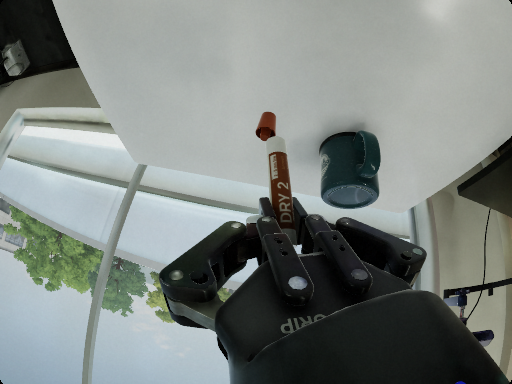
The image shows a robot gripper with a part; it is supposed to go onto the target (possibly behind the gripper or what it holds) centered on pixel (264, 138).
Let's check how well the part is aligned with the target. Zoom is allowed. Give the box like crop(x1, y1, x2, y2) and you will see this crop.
crop(210, 100, 310, 200)
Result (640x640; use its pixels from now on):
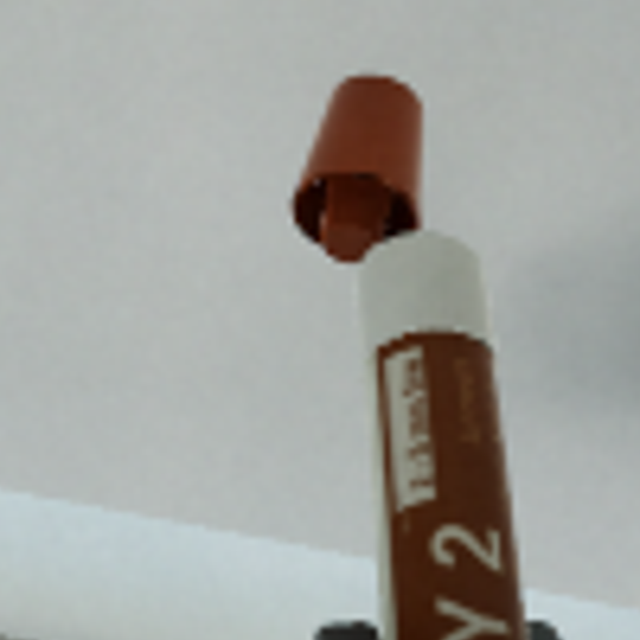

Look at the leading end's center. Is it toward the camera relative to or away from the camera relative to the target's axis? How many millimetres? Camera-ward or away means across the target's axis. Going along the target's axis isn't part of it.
toward, 5 mm

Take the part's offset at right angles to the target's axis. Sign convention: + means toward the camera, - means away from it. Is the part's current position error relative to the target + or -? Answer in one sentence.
The error is +.

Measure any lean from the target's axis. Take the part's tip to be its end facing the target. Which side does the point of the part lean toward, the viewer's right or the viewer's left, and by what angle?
The viewer's left, 11°
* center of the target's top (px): (349, 245)
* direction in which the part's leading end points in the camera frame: [-0.03, -0.88, 0.47]
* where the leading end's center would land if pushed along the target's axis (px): (424, 237)
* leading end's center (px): (419, 273)
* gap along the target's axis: 6 mm

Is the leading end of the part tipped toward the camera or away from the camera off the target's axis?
away

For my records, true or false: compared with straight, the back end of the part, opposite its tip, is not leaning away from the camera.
True
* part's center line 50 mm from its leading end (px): (453, 601)
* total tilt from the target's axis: 12°
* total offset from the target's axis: 11 mm
